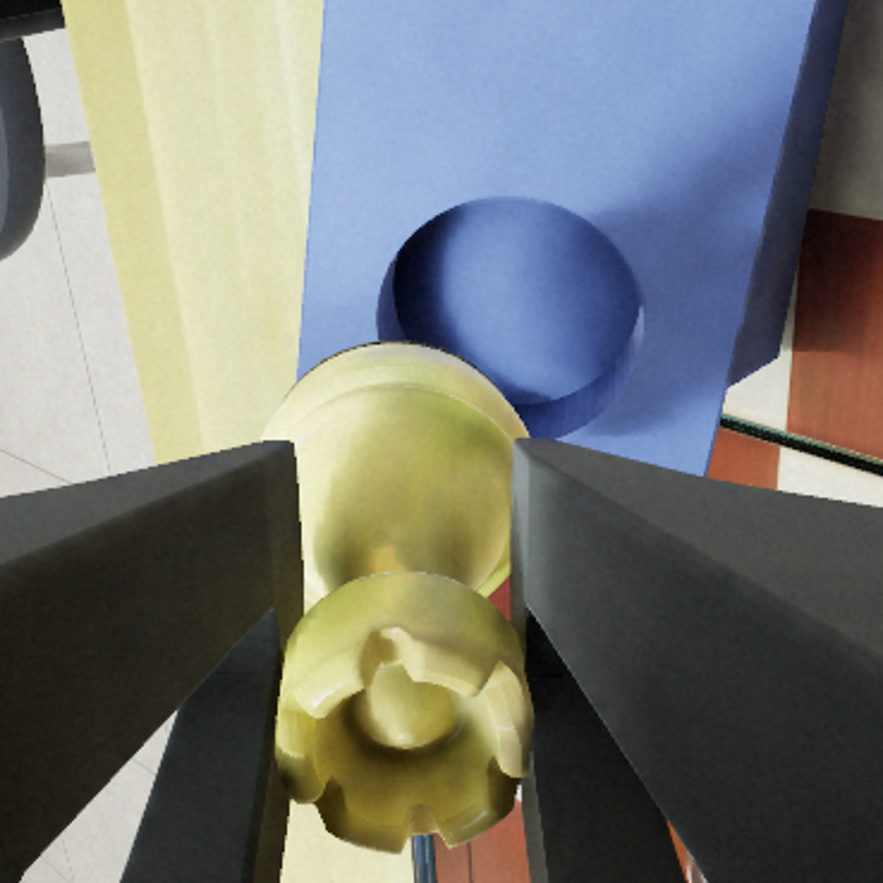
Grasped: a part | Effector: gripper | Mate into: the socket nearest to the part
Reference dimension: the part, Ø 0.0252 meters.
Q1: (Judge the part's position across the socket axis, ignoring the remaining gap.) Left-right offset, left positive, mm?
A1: 7 mm
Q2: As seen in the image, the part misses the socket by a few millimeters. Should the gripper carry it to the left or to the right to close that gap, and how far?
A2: To the right, 7 mm
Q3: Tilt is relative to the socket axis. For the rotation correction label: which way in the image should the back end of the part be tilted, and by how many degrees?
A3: Left, 10°
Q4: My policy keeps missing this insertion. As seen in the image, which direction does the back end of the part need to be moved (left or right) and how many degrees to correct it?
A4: Left, 10 degrees
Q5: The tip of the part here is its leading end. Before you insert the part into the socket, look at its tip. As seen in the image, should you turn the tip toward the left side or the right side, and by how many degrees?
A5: The right side, 10 degrees
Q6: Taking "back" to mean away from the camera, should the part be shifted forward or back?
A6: forward
